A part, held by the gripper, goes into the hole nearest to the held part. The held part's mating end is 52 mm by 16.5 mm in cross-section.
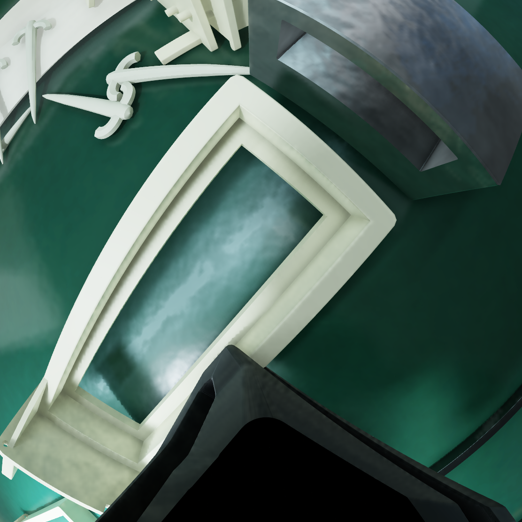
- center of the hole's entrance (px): (363, 97)
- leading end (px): (317, 147)
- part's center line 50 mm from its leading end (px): (194, 295)
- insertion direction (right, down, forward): [0.61, -0.79, -0.12]
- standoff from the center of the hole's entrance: 19 mm
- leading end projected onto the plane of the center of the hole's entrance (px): (356, 100)
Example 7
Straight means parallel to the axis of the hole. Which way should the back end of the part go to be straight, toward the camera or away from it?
Toward the camera, by 6°.
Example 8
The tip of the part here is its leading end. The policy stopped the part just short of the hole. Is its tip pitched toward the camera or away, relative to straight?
Its tip is pitched toward the camera.
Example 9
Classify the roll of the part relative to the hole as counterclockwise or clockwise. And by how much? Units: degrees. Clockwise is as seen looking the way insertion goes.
clockwise, 9 degrees
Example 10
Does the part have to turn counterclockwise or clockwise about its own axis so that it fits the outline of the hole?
counterclockwise
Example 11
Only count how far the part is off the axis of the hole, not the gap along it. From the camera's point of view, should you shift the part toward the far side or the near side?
The near side
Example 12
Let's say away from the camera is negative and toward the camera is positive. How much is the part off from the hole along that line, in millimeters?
-3 mm
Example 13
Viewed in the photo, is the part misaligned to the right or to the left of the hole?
Left
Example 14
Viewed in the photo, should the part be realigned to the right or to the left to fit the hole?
Right
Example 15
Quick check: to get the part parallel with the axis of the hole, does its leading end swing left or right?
left
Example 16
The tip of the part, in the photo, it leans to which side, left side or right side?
right
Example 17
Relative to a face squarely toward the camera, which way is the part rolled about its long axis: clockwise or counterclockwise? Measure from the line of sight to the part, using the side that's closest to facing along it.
clockwise
